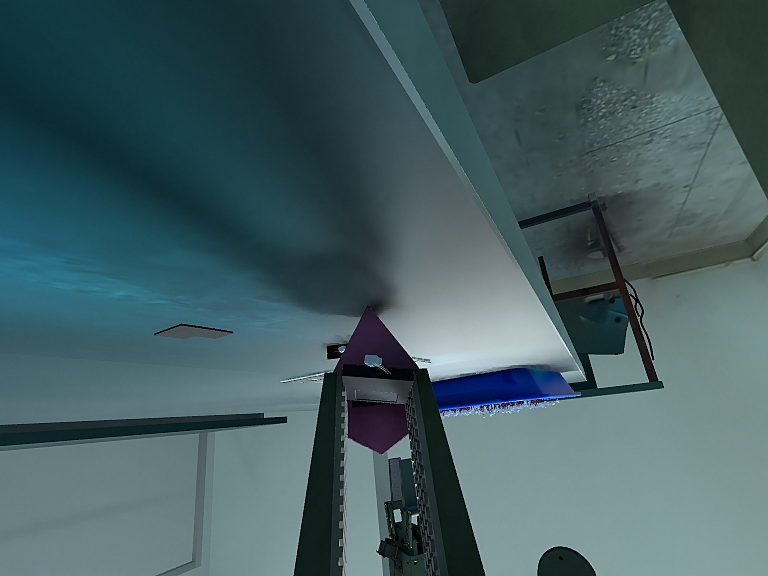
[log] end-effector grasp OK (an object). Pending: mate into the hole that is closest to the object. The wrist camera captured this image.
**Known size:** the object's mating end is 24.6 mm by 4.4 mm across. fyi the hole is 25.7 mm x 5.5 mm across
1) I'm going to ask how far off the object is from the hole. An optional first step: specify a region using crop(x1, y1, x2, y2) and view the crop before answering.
crop(330, 340, 440, 450)
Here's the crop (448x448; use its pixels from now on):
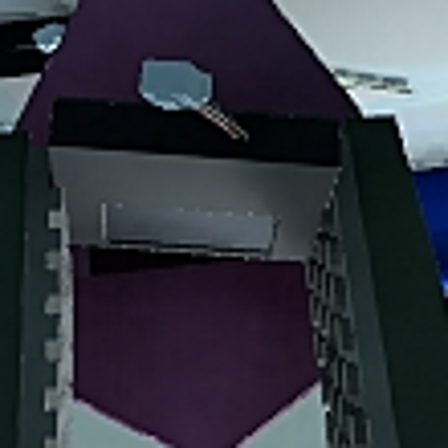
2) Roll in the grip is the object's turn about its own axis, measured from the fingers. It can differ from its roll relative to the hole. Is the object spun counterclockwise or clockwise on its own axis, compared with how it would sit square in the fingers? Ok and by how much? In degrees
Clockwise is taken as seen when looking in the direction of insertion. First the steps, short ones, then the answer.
Across its leading end, its midline runs from (67, 221) to (310, 239)
Square in the fingers, that would run from (66, 236) to (309, 224)
So it's rolled about 7° clockwise
=> clockwise, 7 deg
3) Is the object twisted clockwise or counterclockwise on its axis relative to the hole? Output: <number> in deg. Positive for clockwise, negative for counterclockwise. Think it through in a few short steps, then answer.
Across its leading end, its midline runs from (67, 221) to (310, 239)
Matched to the hole, that would run from (66, 242) to (309, 219)
So it's rolled about 10° clockwise
=> 10
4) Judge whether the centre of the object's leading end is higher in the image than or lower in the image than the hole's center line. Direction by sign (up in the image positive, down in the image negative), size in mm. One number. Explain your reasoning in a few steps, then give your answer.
Leading end at (188, 230), hole at (190, 237)
Gap along the axis ≈ 6.5 mm
Pushed straight in, it lands at (193, 234)
Its miss has a component of 3.3 px up in the image
Scale that way ≈ 9.91 px/mm
Offset = 3.3 / 9.91 = 0.3 mm
=> 0.3
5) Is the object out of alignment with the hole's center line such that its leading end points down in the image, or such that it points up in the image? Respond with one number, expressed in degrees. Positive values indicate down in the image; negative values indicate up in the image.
12
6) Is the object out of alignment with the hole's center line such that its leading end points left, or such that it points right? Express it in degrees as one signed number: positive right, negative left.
-6
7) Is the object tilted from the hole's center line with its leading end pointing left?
yes
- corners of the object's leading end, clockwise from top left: (69, 200), (310, 218), (309, 262), (64, 243)
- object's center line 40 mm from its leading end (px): (199, 90)
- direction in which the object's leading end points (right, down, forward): [-0.04, 0.52, 0.85]
